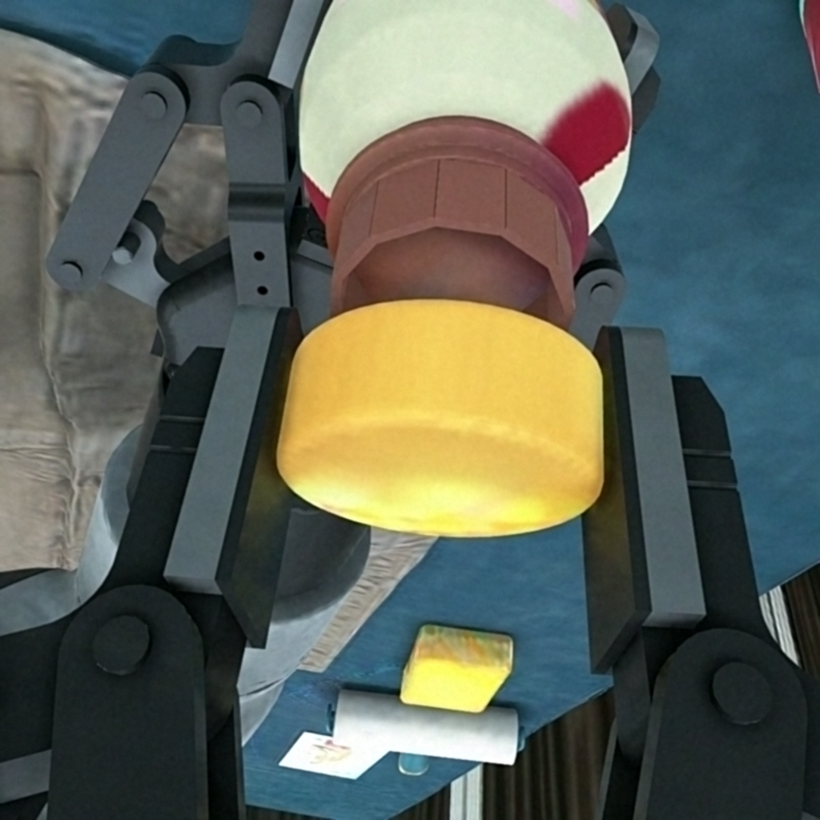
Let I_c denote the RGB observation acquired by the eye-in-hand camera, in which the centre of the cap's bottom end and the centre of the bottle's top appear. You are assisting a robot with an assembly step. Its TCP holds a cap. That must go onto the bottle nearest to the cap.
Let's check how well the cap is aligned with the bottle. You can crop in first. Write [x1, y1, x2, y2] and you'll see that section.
[340, 190, 760, 610]
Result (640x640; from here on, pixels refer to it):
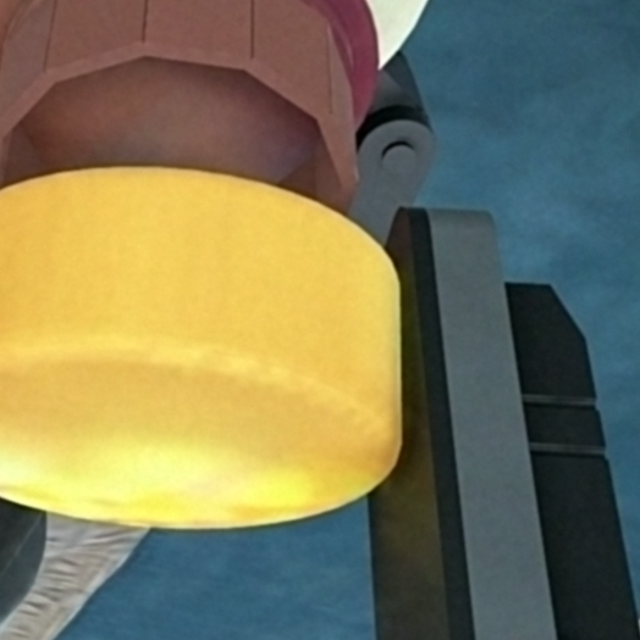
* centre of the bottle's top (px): (166, 197)
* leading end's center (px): (165, 276)
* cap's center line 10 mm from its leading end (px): (158, 386)
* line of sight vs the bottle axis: 44.6 degrees
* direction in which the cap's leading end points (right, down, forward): [0.08, -0.91, 0.42]
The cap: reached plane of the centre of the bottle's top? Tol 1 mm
no
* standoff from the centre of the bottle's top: 9.7 mm
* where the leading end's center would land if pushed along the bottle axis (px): (172, 194)
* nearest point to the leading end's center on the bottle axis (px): (159, 279)
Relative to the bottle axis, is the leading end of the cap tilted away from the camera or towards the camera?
towards
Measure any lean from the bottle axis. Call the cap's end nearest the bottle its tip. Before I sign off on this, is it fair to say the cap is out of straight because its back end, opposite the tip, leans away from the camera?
Yes
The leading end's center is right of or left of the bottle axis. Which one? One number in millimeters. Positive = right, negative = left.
0.5
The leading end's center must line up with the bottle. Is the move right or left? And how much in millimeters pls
0.5 mm left
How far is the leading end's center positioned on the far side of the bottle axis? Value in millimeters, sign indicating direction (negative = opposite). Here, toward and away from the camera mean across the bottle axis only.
-0.4
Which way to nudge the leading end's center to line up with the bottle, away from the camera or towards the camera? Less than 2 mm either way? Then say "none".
none
